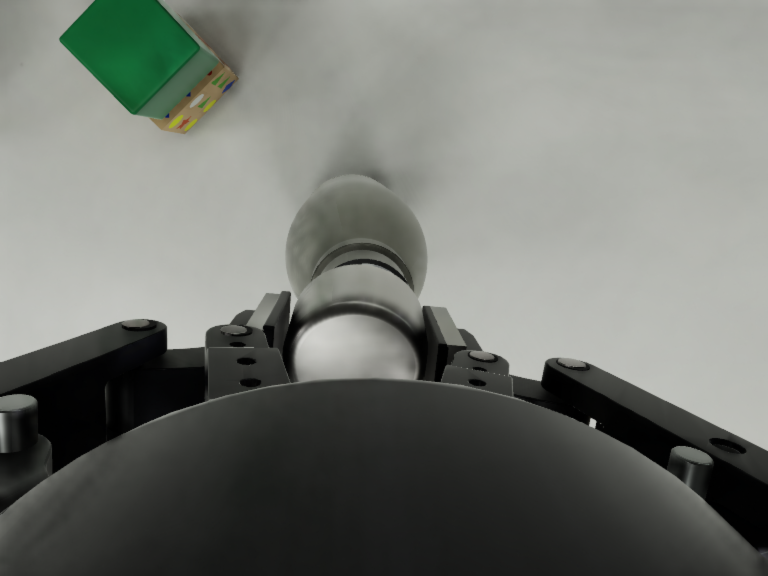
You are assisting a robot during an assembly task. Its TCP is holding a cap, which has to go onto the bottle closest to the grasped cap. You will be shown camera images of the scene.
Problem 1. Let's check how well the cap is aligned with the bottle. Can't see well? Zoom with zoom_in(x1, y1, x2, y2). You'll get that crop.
zoom_in(320, 240, 520, 440)
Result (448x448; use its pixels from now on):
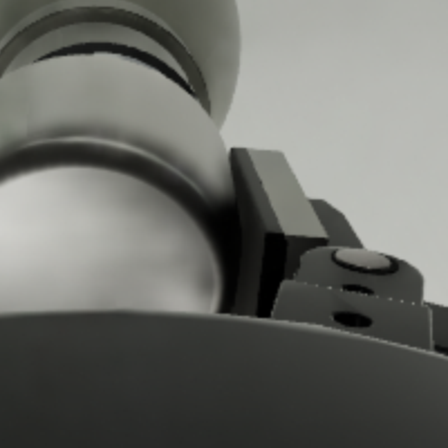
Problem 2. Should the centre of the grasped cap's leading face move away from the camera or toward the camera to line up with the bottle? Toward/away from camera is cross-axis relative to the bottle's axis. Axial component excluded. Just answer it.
Toward
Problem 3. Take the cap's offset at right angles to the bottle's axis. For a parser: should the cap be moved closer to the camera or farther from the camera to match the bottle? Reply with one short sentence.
It should be moved closer to the camera.
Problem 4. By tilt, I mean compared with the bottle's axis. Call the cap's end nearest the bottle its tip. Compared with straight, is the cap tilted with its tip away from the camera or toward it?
It's tilted with its tip toward the camera.
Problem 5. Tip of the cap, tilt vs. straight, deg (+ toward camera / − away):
10°
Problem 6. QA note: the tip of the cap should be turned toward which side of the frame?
Left
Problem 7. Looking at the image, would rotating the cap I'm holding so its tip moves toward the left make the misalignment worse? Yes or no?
No
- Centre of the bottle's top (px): (98, 153)
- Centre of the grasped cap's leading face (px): (85, 186)
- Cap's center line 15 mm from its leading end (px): (83, 241)
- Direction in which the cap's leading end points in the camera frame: [-0.02, -0.39, 0.92]
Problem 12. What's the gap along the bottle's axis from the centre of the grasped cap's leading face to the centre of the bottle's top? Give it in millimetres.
Unclear from nearly end-on: about 0 to 13 mm. A look from the side would help.
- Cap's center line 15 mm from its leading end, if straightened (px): (88, 220)
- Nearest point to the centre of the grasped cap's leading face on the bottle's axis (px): (100, 171)
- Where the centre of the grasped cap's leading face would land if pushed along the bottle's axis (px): (84, 168)
